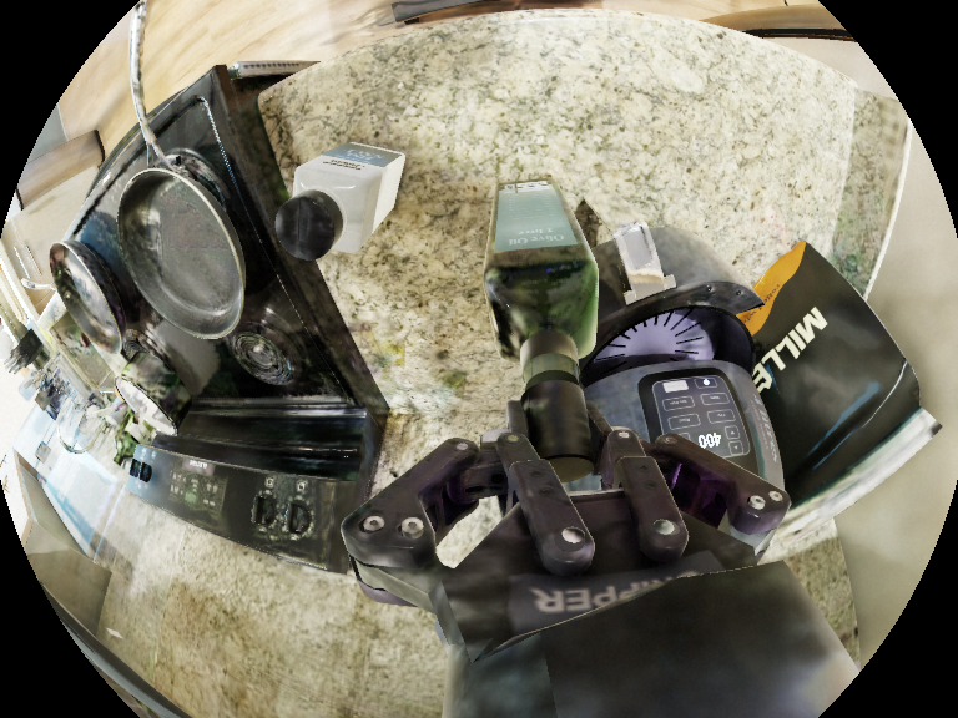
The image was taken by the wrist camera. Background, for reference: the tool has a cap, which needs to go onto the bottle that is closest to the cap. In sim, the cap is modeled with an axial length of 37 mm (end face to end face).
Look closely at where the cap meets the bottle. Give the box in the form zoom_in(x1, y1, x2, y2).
zoom_in(450, 350, 640, 540)
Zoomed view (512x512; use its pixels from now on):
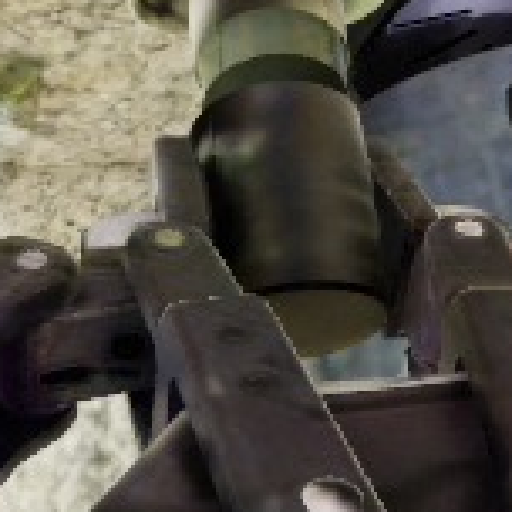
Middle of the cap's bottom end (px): (275, 134)
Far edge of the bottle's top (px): (279, 150)
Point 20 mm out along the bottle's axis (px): (283, 192)
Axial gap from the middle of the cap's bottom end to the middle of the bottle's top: 8.8 mm
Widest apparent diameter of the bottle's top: 148 px
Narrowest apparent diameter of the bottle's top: 97 px
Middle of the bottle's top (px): (275, 105)
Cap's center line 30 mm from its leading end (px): (292, 286)
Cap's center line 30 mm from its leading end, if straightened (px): (286, 279)
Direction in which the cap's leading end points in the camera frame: [0.03, -0.75, 0.67]

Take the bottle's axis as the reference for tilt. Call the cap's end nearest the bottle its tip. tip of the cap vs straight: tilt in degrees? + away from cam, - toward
-5°

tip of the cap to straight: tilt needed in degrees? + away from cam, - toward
+5°

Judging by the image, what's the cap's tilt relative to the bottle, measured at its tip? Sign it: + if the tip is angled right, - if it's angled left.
-2°

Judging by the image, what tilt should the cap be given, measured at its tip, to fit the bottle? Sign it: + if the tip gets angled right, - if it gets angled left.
2°
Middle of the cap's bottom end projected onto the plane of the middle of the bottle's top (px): (271, 97)
